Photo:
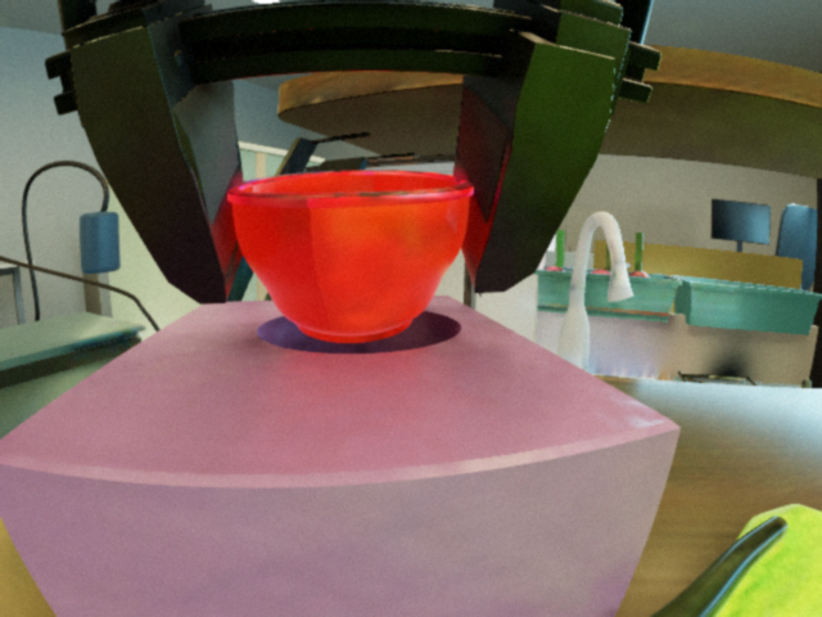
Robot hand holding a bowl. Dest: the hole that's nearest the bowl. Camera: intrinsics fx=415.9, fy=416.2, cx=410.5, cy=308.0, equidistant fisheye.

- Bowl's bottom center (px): (354, 315)
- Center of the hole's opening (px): (359, 324)
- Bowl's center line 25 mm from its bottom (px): (350, 196)
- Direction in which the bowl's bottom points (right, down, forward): [-0.02, 0.92, 0.39]
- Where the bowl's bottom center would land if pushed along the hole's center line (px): (354, 328)
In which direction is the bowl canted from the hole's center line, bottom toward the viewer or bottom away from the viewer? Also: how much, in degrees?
Away, 13 degrees
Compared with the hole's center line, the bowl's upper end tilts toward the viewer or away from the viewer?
Toward
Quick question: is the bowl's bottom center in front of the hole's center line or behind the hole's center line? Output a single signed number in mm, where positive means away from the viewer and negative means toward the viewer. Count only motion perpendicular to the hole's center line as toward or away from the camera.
-3.3
